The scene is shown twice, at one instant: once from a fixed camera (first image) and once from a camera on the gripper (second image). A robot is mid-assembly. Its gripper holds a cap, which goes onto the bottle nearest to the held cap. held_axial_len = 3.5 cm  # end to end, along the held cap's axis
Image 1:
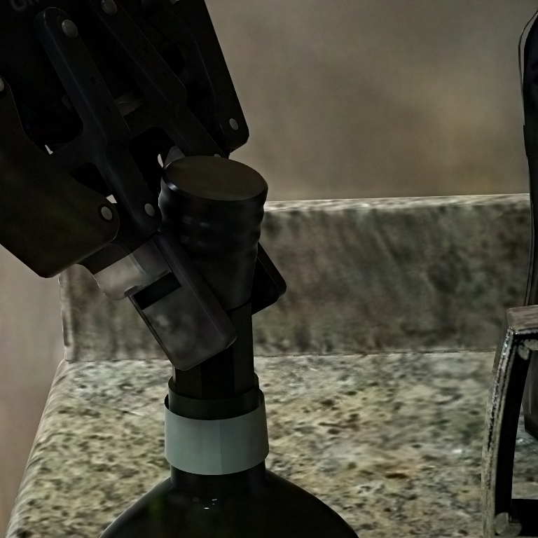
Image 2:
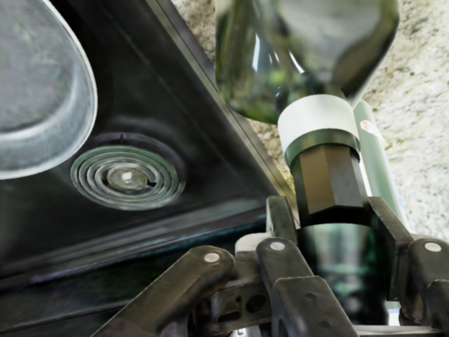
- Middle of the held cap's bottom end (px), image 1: (199, 285)
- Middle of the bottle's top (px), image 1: (209, 300)
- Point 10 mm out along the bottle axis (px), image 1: (207, 268)
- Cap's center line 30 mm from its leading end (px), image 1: (213, 194)
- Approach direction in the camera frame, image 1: [0.04, 0.94, 0.34]
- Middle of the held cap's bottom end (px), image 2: (331, 236)
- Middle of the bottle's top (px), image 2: (336, 223)
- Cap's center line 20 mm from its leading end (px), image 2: (336, 296)
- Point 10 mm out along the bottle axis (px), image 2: (341, 249)
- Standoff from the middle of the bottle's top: 5.7 mm
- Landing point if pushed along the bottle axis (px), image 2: (328, 222)
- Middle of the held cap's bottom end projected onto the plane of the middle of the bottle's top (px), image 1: (200, 302)

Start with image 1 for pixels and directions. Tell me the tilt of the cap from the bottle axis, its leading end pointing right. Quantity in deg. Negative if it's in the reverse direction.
-10

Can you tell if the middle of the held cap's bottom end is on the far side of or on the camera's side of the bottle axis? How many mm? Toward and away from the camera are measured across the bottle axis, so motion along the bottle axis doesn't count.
Camera's side, 2.0 mm

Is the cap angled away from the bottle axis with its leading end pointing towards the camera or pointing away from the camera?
Away

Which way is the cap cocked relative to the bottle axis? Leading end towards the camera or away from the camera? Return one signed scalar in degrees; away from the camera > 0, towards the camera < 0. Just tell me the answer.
9
